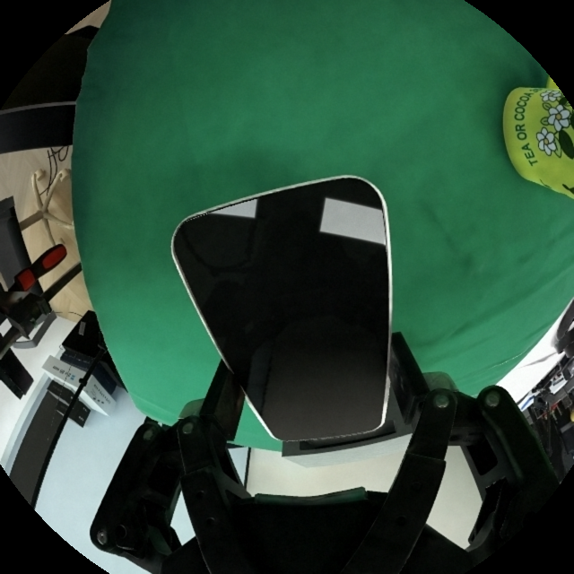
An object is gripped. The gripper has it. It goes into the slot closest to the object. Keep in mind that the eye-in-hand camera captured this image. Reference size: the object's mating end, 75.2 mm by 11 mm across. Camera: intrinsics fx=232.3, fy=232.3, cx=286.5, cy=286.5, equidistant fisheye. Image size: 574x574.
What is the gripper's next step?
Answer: Tilt the object's back end 11.3° to the left and 6.2° toward the bottom of the picture, pivoting on its leading end. Shift the object 8 mm to the right and 1 mm toward the top of the picture. Then slide it straight in.
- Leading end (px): [328, 432]
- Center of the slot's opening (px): [346, 437]
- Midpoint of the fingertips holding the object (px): [310, 350]
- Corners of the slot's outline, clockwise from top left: [299, 437], [394, 417], [397, 432], [299, 451]
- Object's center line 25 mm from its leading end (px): [324, 416]
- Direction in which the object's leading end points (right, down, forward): [0.23, 0.86, 0.45]
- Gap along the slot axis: 22 mm
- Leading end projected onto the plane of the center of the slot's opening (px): [336, 440]
